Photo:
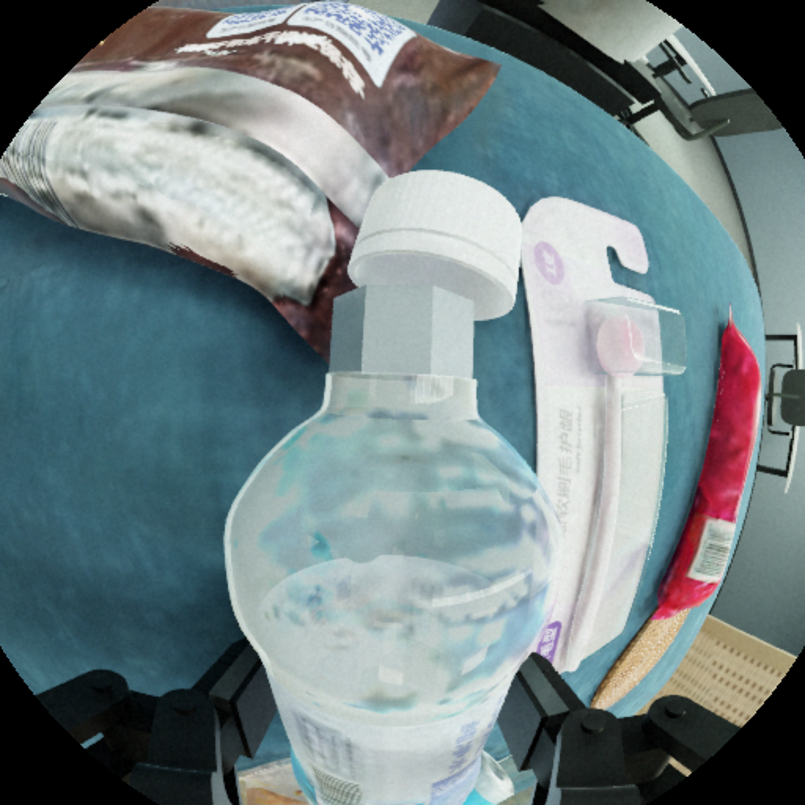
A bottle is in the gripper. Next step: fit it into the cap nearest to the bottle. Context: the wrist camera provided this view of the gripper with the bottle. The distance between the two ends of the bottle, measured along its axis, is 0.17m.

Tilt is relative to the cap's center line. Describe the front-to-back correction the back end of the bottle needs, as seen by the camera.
Leaning toward the camera
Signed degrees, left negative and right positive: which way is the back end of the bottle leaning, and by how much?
+10°
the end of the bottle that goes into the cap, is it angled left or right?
left
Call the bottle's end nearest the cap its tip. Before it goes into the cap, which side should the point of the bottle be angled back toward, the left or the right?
It should be angled back toward the right.
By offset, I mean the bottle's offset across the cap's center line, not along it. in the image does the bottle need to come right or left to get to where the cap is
right
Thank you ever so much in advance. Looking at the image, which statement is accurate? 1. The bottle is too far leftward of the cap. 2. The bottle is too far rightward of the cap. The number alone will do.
1
